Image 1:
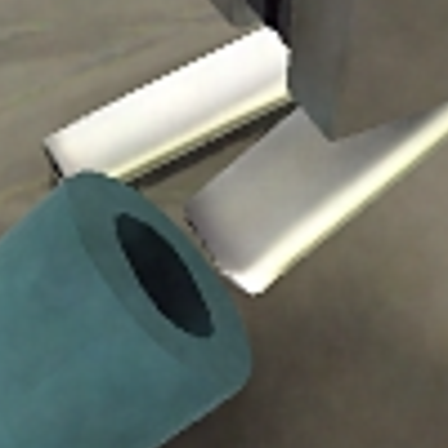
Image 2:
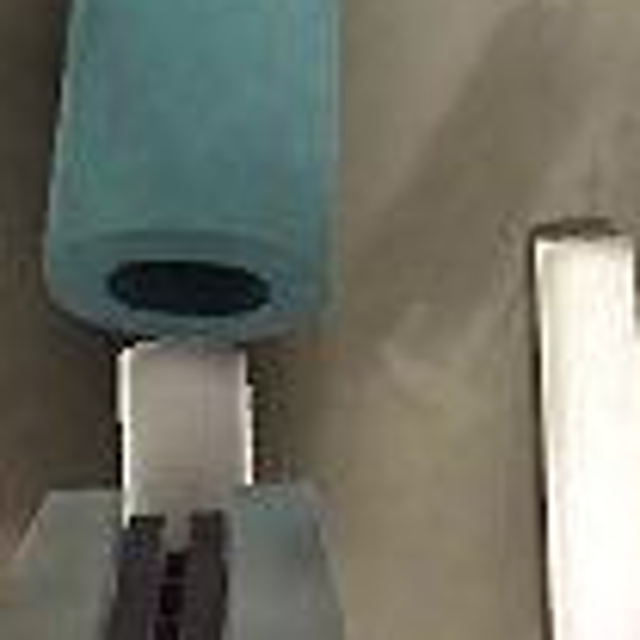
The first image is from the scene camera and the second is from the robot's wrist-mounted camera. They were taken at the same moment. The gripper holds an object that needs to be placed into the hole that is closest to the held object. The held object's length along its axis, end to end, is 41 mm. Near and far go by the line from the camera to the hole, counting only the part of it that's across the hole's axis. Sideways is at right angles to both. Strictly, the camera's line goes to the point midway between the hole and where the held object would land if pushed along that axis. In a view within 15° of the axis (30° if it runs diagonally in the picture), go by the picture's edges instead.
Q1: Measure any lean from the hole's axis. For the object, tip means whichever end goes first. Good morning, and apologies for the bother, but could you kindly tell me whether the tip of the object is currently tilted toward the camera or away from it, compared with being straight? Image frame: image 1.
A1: Toward
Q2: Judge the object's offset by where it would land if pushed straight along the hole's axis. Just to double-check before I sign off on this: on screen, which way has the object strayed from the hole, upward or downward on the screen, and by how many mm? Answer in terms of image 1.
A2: Downward, 0.9 mm
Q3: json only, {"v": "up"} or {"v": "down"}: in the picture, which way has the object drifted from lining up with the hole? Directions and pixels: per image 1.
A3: {"v": "down"}
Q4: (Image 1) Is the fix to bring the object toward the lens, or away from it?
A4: Toward the lens, 1.2 mm.
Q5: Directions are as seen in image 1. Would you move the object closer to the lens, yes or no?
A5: Yes
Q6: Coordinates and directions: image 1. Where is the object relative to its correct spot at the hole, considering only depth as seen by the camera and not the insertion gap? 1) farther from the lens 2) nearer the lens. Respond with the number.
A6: 1
